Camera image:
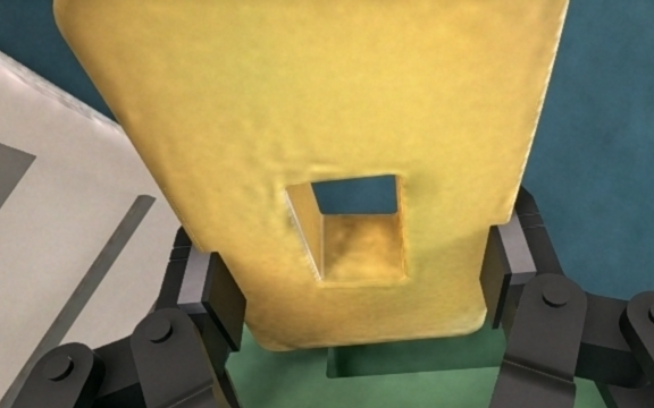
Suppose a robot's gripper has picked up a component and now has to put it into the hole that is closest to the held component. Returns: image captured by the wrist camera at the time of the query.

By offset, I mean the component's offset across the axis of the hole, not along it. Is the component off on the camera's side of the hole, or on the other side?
the camera's side
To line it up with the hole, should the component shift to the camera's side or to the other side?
the other side
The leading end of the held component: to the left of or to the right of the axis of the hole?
left
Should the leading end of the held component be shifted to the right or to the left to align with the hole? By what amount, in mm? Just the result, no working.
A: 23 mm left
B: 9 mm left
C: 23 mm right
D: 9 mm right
C
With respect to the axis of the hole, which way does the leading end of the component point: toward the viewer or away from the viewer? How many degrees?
26° away
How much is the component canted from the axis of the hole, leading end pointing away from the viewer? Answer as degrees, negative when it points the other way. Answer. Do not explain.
26
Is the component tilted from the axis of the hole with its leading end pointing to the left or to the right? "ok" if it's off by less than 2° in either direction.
ok
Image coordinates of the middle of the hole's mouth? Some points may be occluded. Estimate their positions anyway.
[436, 341]
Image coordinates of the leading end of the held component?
[370, 312]
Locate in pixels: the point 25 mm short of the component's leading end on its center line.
[363, 271]
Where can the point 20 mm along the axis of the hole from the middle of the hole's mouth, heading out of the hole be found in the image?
[436, 294]
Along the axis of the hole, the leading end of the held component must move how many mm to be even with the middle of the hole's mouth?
15 mm
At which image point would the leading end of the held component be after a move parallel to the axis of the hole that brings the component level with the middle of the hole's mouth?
[372, 346]
